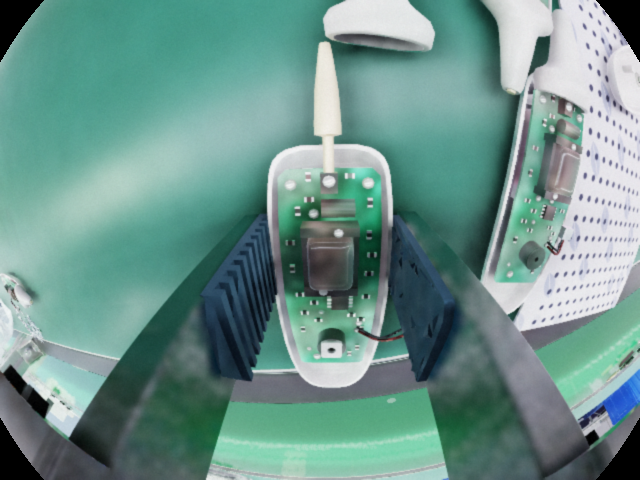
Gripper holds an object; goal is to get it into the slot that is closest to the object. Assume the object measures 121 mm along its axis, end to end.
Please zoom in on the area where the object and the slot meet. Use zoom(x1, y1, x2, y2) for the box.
zoom(130, 0, 470, 340)
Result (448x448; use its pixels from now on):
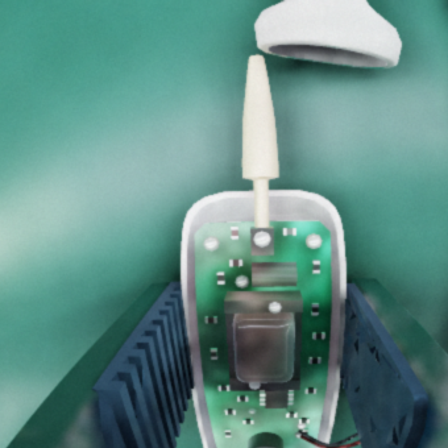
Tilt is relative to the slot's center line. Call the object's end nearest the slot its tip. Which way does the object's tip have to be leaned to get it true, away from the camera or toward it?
Toward
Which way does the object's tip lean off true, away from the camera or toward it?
Away
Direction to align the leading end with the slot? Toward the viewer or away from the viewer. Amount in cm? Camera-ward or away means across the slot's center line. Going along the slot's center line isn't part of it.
0.25 cm toward
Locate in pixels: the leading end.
(256, 57)
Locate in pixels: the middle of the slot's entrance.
(328, 55)
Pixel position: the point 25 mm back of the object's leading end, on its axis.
(260, 180)
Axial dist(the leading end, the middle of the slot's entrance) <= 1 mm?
yes
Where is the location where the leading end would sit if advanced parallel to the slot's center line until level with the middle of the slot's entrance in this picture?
(256, 53)
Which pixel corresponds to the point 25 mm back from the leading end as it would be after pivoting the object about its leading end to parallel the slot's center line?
(249, 179)
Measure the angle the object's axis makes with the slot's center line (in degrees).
7.6
